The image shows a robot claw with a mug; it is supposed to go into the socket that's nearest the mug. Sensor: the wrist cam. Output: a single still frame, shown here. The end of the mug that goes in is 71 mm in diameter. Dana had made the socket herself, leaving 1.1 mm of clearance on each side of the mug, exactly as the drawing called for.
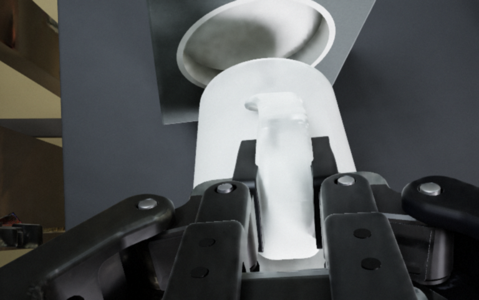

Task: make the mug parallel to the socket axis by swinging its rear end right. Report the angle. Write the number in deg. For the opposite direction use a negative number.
6

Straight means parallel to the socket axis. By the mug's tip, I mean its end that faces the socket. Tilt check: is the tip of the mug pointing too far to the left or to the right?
right

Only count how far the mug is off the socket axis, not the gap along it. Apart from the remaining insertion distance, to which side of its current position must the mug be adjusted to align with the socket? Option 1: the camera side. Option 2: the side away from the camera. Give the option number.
1

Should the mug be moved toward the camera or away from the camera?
toward the camera

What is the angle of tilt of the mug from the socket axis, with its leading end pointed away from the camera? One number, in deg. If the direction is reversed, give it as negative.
11

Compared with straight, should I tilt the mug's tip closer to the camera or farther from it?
Closer to the camera.
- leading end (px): [266, 102]
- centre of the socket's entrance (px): [256, 51]
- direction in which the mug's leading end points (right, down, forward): [-0.04, -0.84, 0.54]
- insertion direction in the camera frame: [-0.17, -0.91, 0.39]
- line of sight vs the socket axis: 56 deg
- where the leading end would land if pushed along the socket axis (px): [260, 73]
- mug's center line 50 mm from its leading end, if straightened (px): [286, 192]
